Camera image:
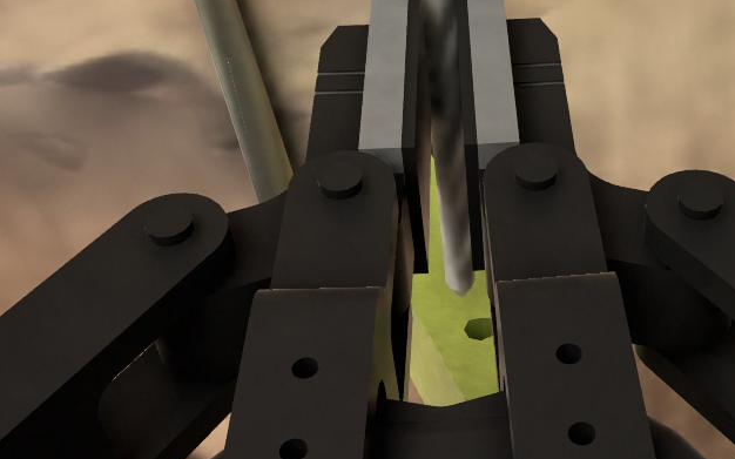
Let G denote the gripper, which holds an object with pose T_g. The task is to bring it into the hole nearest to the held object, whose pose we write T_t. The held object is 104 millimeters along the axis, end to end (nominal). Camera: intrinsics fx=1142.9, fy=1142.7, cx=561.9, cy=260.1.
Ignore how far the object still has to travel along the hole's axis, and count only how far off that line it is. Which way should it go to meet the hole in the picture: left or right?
Right

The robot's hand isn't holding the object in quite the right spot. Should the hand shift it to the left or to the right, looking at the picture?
It should shift it to the right.

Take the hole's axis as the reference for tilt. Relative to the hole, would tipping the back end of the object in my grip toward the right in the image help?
No

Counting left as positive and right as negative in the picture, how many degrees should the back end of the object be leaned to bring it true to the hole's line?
5°

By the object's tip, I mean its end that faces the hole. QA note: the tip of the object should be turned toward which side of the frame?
Right
